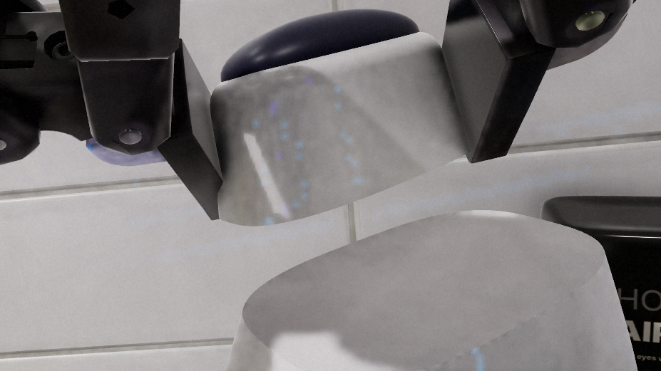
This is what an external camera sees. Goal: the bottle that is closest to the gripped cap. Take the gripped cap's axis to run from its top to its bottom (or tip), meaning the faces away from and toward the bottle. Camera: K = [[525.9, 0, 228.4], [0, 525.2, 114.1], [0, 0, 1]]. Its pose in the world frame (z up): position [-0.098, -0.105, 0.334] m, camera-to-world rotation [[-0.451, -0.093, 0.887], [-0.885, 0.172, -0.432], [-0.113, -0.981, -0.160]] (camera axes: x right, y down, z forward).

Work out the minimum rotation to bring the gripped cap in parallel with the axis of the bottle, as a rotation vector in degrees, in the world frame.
[4, -9, 0]
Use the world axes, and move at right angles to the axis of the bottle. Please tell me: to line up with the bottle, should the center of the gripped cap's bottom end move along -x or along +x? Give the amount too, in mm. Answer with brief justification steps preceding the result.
Move right ≈ 11.9 mm, along [-0.67, -0.74, 0.00]
Move to the far side ≈ -29.4 mm, along [0.74, -0.67, 0.00]
x: 11.9 × -0.67 + -29.4 × 0.74 = -29.7 mm
Final answer: -x, 29.7 mm
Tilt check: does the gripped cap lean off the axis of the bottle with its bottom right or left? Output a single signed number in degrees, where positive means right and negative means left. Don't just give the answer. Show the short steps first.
Bottom at (352, 176)
30 mm back along its center line: (318, 38)
If it were straight, that would be at (341, 33)
The difference has a component of 23.7 px left
At about 4.96 px/mm, that's 23.7 / 4.96 = 4.8 mm
Its top leans asin(4.8 / 30) = 9° that way, so its bottom points right
Final answer: 9
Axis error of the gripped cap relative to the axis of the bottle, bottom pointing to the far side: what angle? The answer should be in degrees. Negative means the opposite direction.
-4
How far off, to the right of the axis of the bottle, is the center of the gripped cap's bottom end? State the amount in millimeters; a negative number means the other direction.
-11.9
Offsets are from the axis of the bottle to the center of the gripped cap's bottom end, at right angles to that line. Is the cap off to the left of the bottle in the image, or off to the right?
It's off to the left.
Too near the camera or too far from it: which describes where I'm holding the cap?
Too far from it.
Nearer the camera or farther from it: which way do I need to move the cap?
Nearer the camera.
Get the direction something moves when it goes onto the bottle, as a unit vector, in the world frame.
[0.00, 0.00, -1.00]
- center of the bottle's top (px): (429, 272)
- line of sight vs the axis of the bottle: 63°
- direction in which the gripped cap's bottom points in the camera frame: [0.25, 0.97, 0.05]
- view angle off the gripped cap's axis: 78°
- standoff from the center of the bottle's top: 6.7 mm
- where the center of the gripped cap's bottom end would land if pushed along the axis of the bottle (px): (354, 206)
